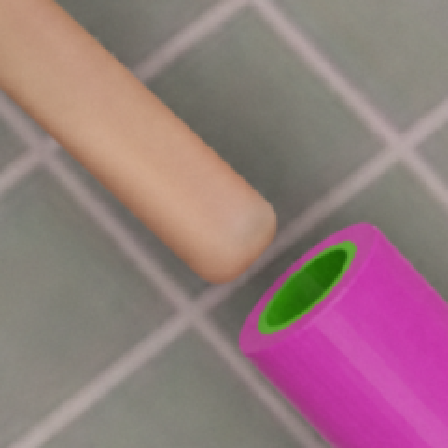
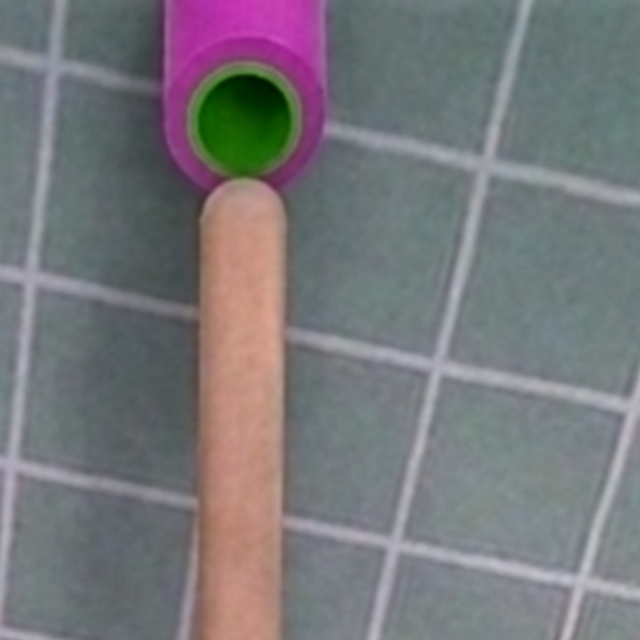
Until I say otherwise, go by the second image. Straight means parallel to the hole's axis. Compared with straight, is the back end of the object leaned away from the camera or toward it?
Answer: Away from the camera
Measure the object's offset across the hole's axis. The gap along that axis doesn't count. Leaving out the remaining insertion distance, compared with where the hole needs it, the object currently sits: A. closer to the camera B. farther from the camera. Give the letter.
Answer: B
